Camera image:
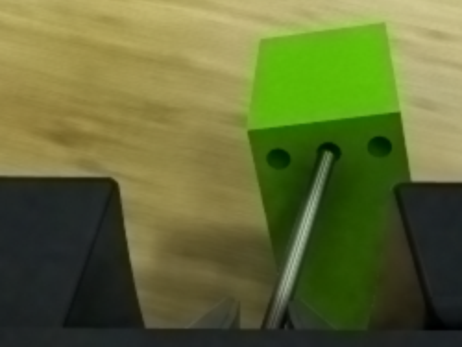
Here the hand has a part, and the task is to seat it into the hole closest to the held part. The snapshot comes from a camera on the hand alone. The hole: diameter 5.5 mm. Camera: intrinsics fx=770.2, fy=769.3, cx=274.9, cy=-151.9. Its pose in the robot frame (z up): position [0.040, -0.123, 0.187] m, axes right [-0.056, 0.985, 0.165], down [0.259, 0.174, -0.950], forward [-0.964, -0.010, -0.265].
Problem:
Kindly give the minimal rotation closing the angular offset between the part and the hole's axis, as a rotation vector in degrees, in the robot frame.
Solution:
[0, -19, 13]
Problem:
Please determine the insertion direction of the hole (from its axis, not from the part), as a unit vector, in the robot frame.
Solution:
[-1.00, 0.00, 0.00]
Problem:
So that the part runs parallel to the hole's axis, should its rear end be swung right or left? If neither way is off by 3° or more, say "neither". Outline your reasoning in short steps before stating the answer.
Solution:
Leading end at (327, 153)
30 mm back along its center line: (287, 282)
If it were straight, that would be at (329, 256)
The difference has a component of 43.2 px left
At about 5.25 px/mm, that's 43.2 / 5.25 = 8.2 mm
Its rear end leans asin(8.2 / 30) = 16° that way, so its leading end points right
So: right
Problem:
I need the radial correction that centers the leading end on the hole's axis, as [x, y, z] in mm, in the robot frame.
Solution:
[0.0, 0.3, -0.3]
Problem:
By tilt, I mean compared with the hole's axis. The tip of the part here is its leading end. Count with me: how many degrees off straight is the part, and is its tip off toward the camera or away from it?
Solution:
17 degrees, toward the camera.
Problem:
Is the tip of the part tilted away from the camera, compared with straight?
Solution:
No
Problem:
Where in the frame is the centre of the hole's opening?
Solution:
(328, 153)
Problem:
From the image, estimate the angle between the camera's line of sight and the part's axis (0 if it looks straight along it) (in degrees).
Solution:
55°
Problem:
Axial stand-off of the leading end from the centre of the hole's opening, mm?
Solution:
0.7 mm
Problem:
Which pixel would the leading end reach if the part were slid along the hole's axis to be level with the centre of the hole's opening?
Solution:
(327, 151)
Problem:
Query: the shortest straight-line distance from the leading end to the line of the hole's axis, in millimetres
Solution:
0.4 mm
